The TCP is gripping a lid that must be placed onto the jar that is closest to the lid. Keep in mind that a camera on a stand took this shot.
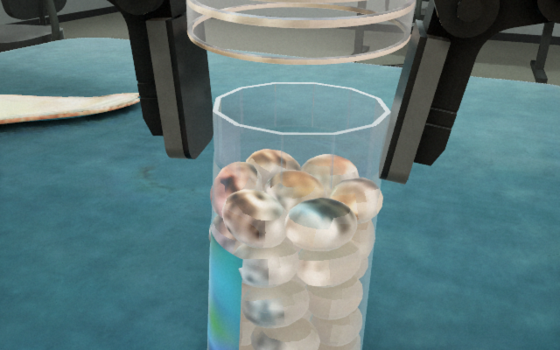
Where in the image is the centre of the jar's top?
(300, 104)
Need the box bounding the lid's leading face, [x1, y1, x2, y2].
[187, 6, 410, 65]
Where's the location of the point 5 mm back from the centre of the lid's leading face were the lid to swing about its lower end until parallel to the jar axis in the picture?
(298, 9)
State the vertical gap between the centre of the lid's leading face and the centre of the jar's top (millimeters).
21 mm
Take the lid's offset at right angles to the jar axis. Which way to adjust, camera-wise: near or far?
Far.
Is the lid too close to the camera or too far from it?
Too close
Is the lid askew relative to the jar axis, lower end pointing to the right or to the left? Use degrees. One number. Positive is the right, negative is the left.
0
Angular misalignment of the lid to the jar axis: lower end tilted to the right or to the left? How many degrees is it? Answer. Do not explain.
0°
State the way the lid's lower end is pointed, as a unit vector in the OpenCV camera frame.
[-0.01, 0.86, 0.51]
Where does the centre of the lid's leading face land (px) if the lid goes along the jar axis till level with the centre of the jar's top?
(295, 109)
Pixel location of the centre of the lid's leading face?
(298, 30)
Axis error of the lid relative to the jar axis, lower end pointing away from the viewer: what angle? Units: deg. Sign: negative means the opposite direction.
5
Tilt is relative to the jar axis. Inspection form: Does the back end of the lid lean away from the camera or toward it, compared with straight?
The back end leans 5° toward the camera.
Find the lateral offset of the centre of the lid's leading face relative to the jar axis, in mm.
5 mm
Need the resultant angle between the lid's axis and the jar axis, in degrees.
5°
